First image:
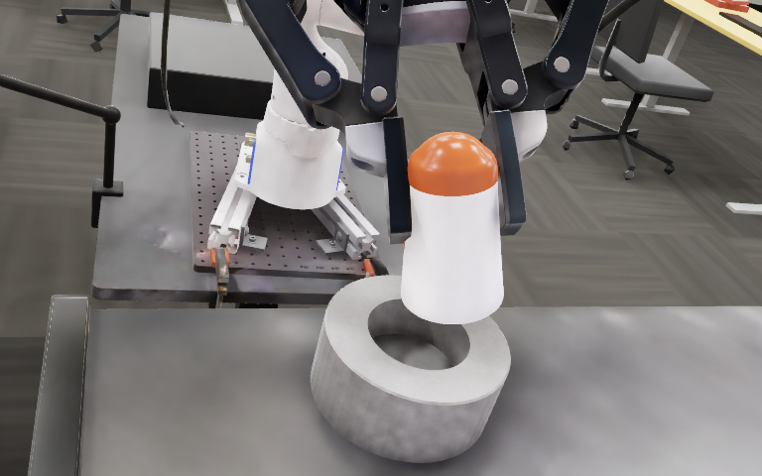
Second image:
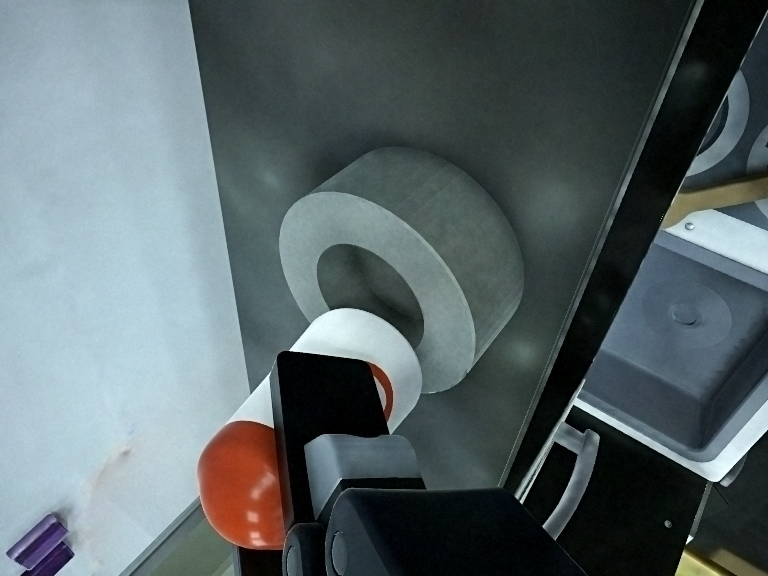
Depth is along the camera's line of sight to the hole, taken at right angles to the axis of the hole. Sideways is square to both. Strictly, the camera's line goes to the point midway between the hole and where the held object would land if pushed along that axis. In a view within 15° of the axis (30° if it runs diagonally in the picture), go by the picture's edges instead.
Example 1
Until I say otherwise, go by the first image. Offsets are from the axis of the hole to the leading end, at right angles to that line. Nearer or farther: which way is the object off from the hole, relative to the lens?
Farther
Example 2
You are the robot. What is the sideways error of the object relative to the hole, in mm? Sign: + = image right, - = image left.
+7 mm
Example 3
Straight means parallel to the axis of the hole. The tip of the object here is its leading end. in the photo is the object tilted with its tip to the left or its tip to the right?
right
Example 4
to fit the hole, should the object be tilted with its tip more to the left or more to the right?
left
